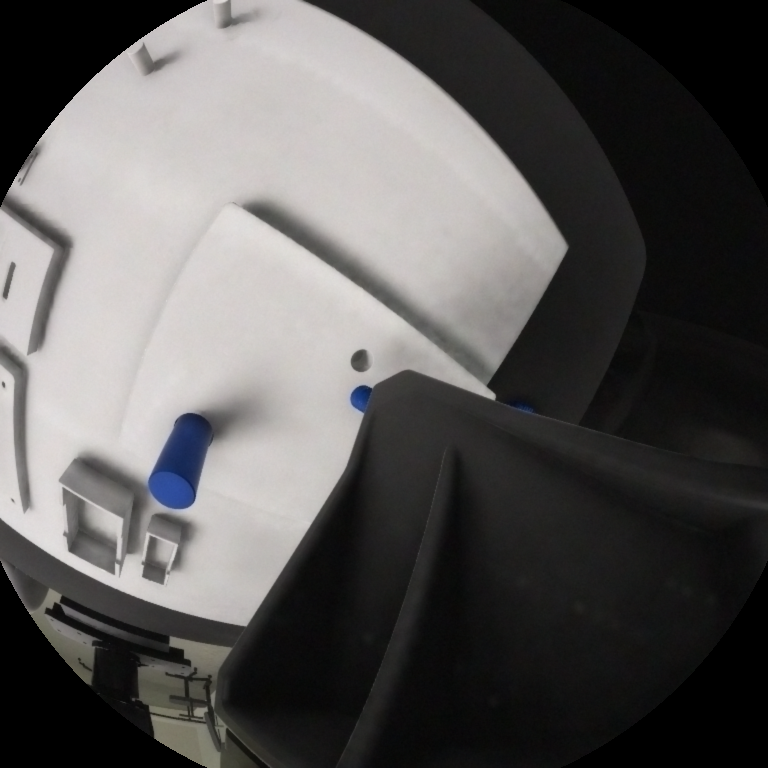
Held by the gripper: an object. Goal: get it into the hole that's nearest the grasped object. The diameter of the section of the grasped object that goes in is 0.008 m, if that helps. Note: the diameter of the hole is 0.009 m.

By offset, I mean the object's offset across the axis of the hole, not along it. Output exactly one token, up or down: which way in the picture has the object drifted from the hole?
down

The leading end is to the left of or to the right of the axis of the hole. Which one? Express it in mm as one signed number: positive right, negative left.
-6.8

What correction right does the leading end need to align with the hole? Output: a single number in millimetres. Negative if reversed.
6.8

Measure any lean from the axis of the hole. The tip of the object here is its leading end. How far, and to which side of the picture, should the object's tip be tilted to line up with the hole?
13° to the right

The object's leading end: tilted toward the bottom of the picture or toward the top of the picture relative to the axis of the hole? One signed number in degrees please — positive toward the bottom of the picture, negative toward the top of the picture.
5

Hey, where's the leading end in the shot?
(360, 396)

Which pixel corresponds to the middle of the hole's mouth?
(362, 360)

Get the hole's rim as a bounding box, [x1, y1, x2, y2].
[351, 349, 373, 371]

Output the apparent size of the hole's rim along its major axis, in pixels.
23

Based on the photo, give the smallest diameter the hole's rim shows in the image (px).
21

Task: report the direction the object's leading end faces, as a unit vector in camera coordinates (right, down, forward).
[-0.55, -0.24, 0.80]

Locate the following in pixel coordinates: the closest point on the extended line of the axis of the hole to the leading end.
(380, 378)

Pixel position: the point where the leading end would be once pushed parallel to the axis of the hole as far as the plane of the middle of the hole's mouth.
(345, 376)
